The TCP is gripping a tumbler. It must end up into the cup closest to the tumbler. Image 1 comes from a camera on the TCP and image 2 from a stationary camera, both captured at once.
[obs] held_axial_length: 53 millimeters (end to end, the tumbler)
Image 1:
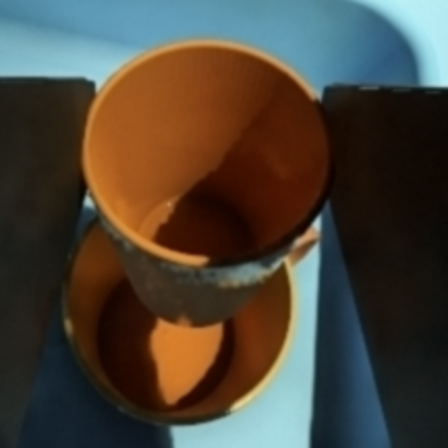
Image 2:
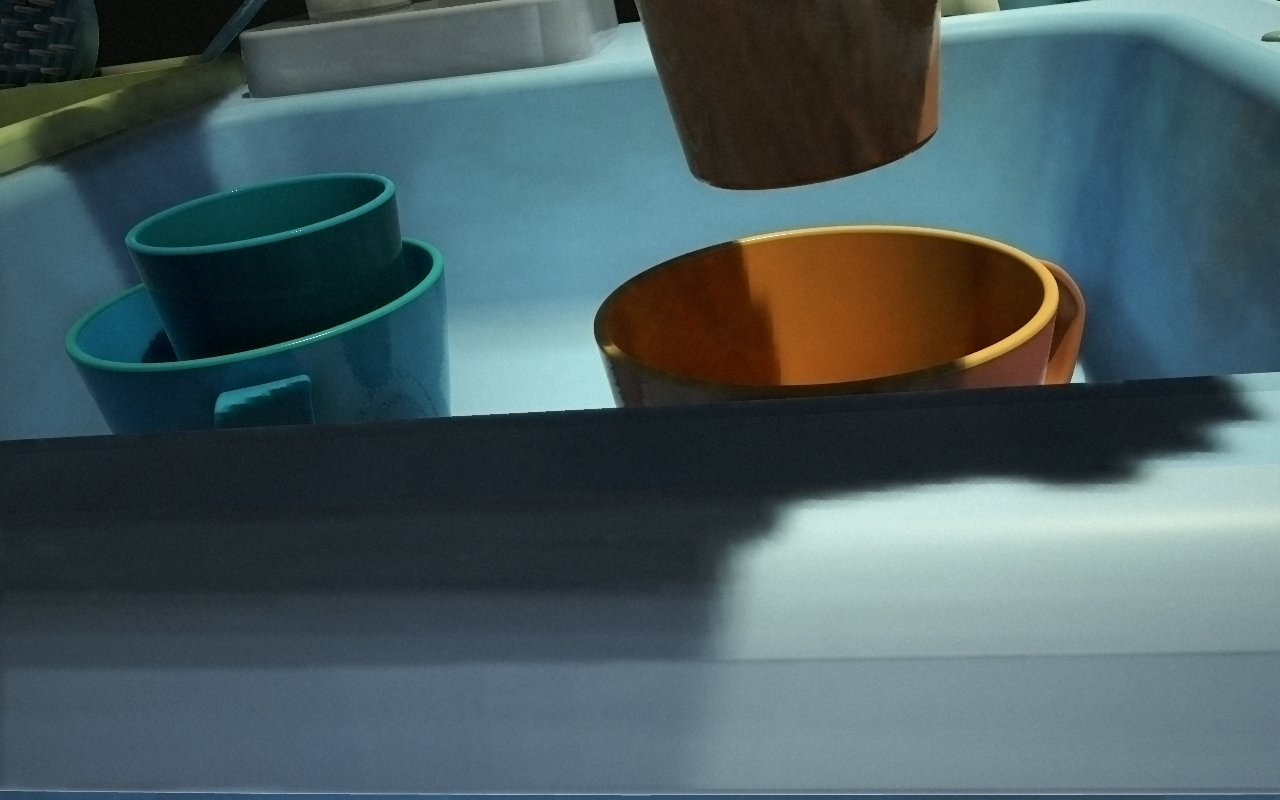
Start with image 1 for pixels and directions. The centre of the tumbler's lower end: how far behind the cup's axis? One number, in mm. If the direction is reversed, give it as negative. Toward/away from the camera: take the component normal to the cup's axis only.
+1
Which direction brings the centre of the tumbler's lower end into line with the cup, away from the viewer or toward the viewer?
Toward
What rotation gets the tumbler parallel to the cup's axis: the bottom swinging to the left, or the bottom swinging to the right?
Left
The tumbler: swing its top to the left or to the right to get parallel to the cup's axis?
Right
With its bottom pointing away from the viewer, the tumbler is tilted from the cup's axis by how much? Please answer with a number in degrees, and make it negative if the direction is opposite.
+2
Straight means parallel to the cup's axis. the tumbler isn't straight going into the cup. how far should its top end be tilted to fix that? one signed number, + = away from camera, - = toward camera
+2°
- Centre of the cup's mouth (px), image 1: [182, 286]
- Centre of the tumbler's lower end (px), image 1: [195, 257]
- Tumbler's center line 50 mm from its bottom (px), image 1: [208, 144]
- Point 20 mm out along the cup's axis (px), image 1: [193, 256]
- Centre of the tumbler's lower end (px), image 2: [812, 151]
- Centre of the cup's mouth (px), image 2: [816, 293]
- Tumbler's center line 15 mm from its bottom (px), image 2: [793, 26]
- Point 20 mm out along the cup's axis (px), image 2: [806, 138]
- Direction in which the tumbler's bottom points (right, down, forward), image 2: [0.21, 0.88, 0.42]
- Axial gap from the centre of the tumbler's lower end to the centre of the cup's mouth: 18 mm
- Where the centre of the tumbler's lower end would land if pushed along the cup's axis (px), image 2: [821, 291]
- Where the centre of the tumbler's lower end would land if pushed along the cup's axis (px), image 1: [185, 284]
